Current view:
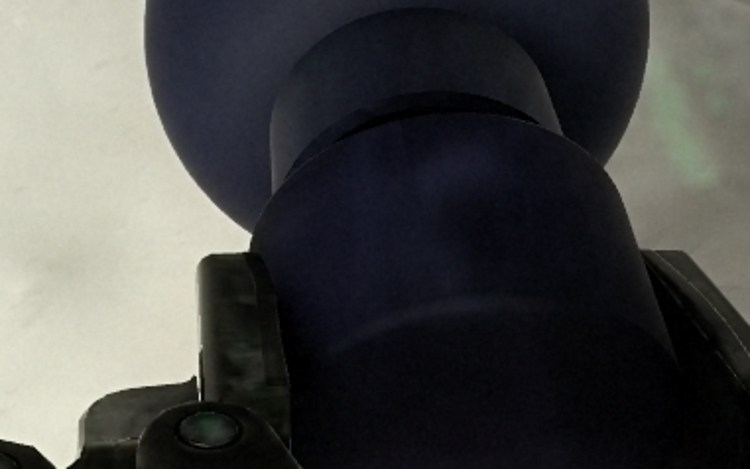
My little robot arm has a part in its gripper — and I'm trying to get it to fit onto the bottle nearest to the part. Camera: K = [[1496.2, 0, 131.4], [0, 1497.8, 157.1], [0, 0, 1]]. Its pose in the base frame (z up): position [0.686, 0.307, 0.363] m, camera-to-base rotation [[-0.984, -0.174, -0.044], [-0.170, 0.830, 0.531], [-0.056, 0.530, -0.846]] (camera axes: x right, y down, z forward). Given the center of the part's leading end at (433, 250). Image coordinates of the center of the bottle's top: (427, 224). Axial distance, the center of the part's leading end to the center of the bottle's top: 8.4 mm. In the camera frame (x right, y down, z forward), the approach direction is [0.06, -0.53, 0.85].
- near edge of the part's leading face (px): (406, 112)
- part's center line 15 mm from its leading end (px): (454, 350)
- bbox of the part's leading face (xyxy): [247, 108, 624, 369]
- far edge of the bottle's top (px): (450, 342)
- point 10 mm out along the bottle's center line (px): (437, 274)
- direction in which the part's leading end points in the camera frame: [0.00, -0.67, 0.74]
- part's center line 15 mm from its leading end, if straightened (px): (450, 332)
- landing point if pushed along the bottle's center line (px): (425, 208)
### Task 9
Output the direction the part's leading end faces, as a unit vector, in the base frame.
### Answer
[0.08, -0.16, -0.98]
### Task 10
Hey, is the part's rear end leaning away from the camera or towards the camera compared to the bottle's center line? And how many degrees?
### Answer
10.4° away
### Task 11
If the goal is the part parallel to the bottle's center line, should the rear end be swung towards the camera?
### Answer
yes
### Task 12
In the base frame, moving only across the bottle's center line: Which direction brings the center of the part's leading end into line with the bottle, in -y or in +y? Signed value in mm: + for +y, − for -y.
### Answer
2.1
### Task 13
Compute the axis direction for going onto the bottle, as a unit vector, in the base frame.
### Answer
[0.00, 0.00, -1.00]
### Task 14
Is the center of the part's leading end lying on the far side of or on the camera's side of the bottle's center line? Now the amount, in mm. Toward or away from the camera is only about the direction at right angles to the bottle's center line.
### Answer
2.3 mm to the camera's side
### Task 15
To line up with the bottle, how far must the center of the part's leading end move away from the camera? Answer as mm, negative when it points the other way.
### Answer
2.3
